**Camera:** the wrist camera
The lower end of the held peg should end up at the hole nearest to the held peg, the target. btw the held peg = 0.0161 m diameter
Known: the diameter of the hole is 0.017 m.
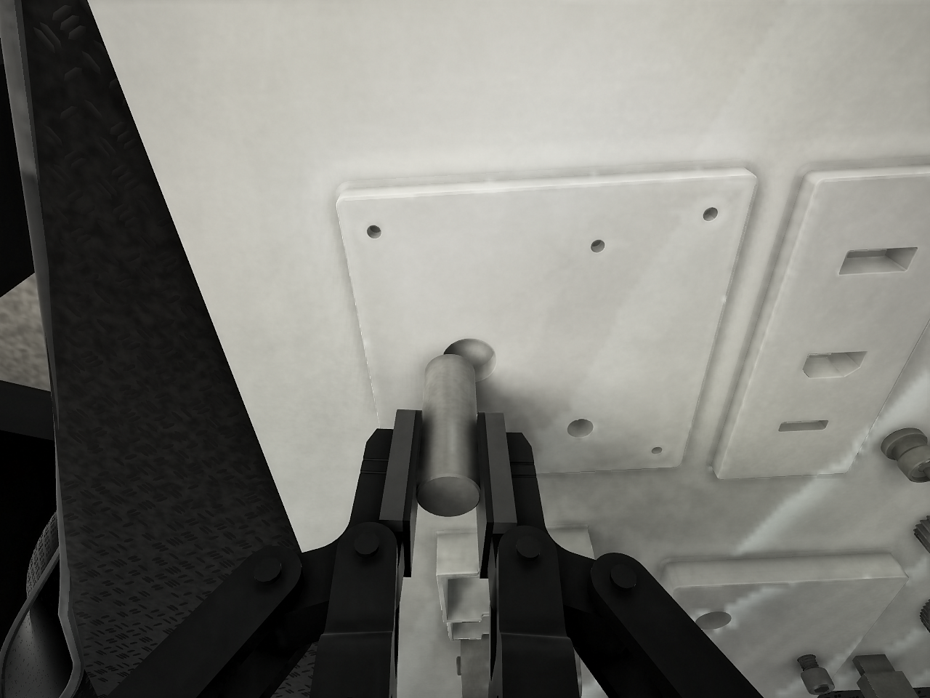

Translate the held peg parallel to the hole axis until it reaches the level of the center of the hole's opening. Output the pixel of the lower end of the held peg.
(449, 371)

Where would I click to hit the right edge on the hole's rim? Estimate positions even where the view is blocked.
(496, 361)

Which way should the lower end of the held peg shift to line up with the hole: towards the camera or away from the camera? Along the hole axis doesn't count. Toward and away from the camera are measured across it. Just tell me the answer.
towards

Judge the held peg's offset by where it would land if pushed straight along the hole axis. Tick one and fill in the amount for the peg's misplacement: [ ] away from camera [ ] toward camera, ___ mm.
Away from camera, 4.0 mm

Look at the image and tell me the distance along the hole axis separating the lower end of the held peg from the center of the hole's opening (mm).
0.9 mm

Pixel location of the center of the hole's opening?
(469, 361)

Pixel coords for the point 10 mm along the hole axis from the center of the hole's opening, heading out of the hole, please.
(470, 381)

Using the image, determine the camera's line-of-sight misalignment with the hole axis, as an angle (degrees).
37°

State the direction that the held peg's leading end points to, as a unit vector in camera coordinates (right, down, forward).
[-0.02, -0.58, 0.82]

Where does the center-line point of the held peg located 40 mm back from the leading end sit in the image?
(448, 467)
